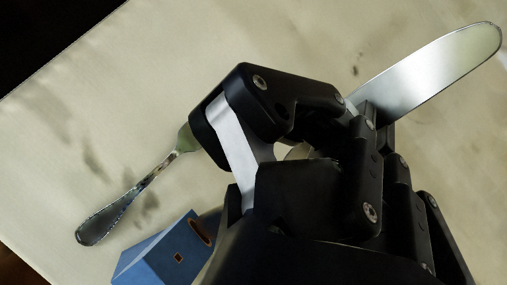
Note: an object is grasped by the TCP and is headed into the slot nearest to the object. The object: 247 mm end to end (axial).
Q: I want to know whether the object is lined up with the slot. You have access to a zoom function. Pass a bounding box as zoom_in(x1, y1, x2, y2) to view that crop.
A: zoom_in(160, 180, 260, 280)
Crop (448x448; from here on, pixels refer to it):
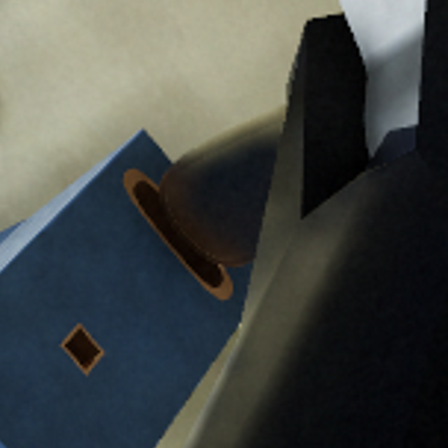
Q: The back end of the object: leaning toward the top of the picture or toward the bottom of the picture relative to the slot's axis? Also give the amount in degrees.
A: 1° down
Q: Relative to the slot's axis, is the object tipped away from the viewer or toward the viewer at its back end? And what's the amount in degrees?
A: 22° toward
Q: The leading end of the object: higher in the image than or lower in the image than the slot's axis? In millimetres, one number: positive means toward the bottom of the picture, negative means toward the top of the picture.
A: +0.5
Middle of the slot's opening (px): (178, 234)
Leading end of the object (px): (186, 231)
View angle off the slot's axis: 53°
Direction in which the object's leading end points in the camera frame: [-0.54, 0.48, 0.69]
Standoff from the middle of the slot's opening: 2.3 mm
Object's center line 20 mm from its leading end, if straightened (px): (258, 177)
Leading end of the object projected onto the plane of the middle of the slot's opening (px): (178, 237)
